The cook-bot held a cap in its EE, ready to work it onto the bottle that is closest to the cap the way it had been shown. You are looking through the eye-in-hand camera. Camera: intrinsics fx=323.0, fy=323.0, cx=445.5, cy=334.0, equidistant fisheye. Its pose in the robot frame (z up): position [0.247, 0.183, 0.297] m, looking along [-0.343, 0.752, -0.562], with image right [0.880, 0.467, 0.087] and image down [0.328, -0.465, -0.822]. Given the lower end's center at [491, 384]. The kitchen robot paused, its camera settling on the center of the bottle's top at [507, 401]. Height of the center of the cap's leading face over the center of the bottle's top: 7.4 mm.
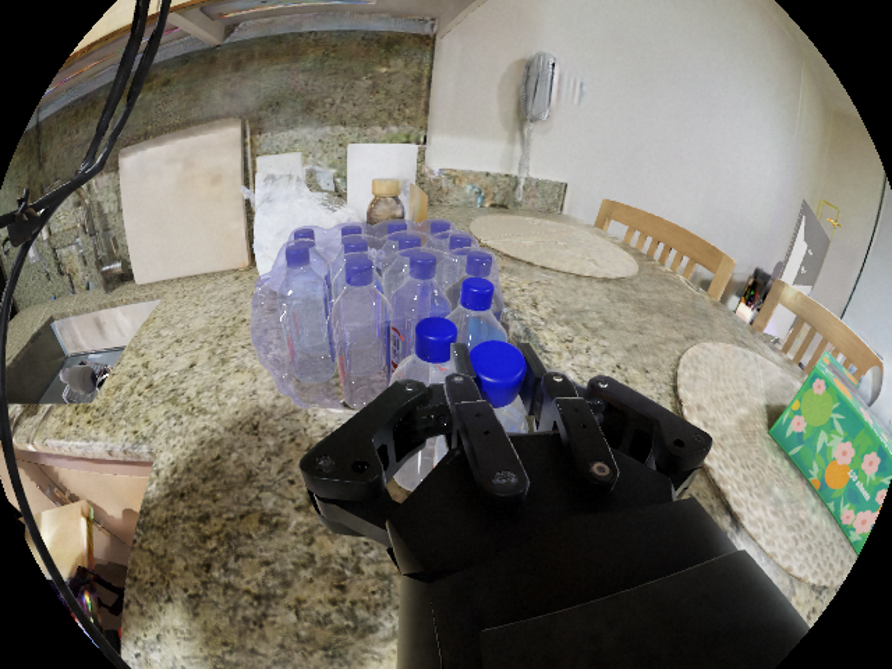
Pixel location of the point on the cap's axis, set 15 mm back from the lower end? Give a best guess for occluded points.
[496, 366]

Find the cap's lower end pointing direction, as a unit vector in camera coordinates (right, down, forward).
[-0.03, 0.71, 0.71]

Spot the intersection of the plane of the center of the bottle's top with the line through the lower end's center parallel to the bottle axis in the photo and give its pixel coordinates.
[489, 394]

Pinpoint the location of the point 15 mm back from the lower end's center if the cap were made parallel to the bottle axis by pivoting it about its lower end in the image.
[497, 362]

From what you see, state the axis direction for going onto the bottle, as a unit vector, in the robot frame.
[0.00, 0.00, -1.00]

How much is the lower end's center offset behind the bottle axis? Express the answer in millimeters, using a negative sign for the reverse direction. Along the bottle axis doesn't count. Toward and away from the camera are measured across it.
+1

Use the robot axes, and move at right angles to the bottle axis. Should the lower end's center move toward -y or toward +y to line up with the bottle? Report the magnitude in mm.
1 mm +y

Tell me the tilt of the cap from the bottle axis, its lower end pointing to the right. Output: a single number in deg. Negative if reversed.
0

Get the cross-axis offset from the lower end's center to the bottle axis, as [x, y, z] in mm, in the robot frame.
[10.4, 0.7, 0.0]

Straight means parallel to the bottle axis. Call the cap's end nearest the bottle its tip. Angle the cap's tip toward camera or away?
toward

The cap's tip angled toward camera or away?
away

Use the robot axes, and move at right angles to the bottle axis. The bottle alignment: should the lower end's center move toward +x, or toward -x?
+x
